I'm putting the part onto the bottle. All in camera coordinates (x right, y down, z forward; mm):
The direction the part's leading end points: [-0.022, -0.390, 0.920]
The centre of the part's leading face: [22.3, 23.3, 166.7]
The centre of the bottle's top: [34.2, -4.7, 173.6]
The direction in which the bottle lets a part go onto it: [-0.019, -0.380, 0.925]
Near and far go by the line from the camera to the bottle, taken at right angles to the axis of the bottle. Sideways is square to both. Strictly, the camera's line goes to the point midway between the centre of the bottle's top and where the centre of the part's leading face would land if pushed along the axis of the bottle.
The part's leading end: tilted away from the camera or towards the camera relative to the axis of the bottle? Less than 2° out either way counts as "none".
none

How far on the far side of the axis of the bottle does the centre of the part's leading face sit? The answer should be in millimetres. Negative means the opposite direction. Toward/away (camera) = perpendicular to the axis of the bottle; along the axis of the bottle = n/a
16.6

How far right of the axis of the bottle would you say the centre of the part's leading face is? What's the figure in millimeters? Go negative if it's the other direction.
-20.3
